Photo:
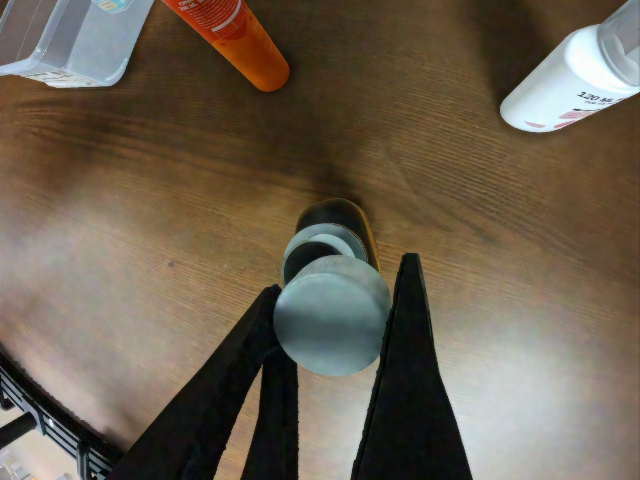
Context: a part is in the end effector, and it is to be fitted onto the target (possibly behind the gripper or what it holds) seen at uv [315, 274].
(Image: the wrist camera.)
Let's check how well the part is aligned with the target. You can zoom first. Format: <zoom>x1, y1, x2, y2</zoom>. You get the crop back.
<zoom>200, 200, 410, 410</zoom>
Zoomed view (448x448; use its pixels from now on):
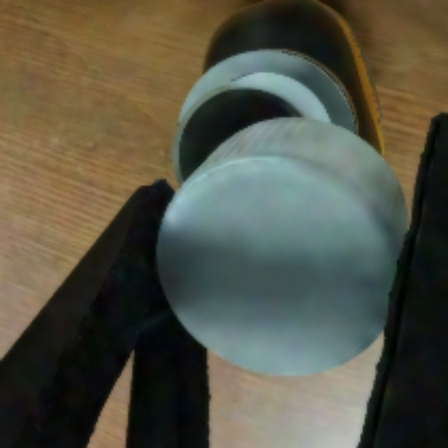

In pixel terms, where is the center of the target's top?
(246, 159)

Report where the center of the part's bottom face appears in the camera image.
(298, 223)

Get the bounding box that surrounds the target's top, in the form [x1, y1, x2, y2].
[171, 81, 324, 233]

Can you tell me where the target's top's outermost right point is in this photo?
(325, 161)

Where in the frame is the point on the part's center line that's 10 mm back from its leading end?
(283, 253)

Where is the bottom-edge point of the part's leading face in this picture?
(299, 318)

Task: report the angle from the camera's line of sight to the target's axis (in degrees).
15.4

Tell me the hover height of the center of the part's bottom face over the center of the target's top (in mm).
4.3

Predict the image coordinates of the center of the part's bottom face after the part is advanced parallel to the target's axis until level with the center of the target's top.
(302, 214)

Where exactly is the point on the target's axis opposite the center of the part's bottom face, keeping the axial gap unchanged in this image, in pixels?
(240, 164)

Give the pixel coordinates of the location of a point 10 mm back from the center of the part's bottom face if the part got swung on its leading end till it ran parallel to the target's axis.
(288, 244)

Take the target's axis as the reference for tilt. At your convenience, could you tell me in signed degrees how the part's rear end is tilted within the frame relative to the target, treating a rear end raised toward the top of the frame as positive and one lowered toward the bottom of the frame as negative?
-6.8°

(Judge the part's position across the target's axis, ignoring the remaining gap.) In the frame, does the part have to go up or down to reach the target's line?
It has to go up in the frame.

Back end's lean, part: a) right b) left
b

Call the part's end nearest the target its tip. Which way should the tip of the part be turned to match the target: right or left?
Left
